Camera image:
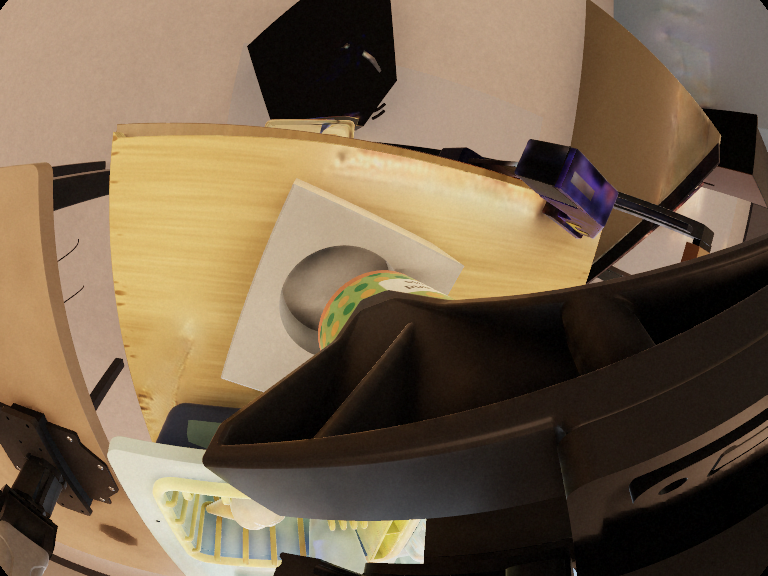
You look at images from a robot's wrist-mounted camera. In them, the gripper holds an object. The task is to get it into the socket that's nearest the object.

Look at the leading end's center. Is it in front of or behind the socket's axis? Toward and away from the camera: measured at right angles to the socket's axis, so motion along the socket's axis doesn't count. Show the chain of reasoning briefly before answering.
Leading end at (378, 330), socket at (342, 306)
Gap along the axis ≈ 12.0 mm
Pushed straight in, it lands at (373, 319)
Its miss has a component of 22.3 px away from the viewer
Scale that way ≈ 1.72 px/mm
Offset = 22.3 / 1.72 = 13.0 mm
So: behind
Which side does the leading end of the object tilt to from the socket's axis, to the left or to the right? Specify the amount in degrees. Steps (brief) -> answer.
Leading end at (378, 330)
10 mm back along its center line: (386, 338)
If it were straight, that would be at (383, 340)
The difference has a component of 3.2 px to the right
At about 2.15 px/mm, that's 3.2 / 2.15 = 1.5 mm
Its rear end leans asin(1.5 / 10) = 9° that way, so its leading end points to the left
So: 9 deg left
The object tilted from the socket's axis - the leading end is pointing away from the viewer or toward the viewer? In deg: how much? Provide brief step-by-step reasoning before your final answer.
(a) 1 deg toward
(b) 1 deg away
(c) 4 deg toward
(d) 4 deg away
Leading end at (378, 330)
10 mm back along its center line: (386, 338)
If it were straight, that would be at (383, 340)
The difference has a component of 1.2 px toward the viewer
At about 1.78 px/mm, that's 1.2 / 1.78 = 0.7 mm
Its rear end leans asin(0.7 / 10) = 4° that way, so its leading end points away from the viewer
So: d
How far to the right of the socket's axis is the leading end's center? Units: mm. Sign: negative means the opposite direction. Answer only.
12.9
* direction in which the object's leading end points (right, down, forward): [-0.35, -0.26, 0.90]
